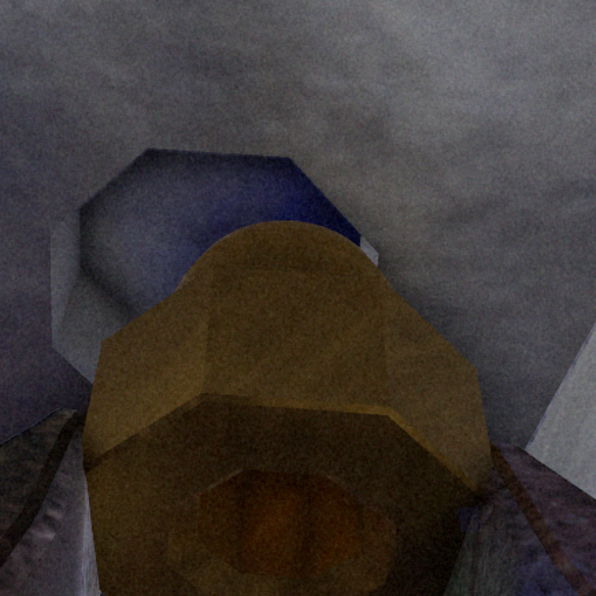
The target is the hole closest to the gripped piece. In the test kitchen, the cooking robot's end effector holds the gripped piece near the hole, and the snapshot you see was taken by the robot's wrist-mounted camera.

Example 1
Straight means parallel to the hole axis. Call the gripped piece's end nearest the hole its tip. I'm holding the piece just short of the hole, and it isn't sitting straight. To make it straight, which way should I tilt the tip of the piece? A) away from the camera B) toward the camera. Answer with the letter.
A
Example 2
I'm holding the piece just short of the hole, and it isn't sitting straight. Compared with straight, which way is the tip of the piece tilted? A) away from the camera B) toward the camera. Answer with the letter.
B
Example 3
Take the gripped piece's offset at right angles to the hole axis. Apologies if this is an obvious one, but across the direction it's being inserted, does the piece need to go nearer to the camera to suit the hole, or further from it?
further
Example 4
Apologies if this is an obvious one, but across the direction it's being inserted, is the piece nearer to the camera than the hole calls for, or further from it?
nearer
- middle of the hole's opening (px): (210, 301)
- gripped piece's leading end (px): (284, 295)
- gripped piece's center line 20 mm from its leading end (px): (279, 518)
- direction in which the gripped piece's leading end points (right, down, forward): [0.08, -0.60, 0.79]
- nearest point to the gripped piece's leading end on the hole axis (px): (208, 318)
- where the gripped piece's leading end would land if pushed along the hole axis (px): (284, 279)
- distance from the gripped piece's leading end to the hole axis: 5.9 mm
